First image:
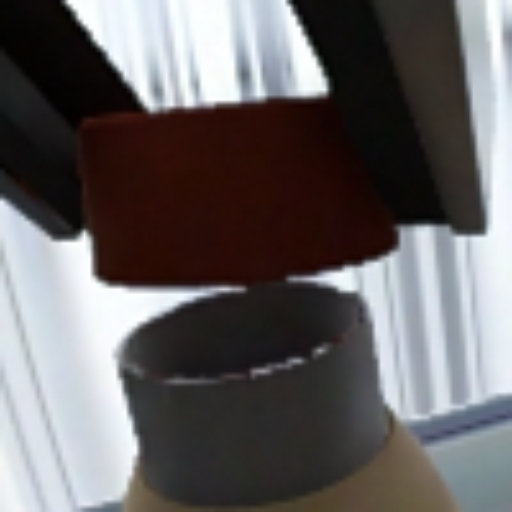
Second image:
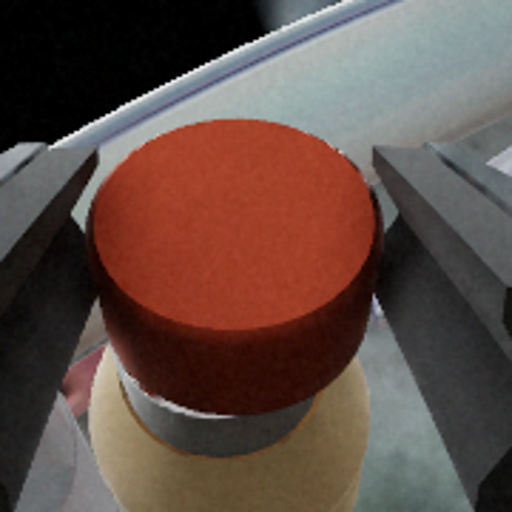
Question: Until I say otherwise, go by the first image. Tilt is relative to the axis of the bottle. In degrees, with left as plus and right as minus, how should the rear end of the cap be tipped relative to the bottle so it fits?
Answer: +4°
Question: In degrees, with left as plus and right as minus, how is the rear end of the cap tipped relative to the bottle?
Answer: -4°
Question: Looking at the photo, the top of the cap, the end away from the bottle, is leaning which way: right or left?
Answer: right
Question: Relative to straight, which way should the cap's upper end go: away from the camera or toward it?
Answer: Its upper end should go toward the camera.
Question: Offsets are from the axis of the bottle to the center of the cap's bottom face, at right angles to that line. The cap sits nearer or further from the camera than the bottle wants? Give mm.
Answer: Nearer, 3 mm.
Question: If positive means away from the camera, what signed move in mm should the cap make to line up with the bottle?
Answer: +3 mm
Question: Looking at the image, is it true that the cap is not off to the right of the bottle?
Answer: No
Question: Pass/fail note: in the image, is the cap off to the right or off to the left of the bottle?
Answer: Off to the right
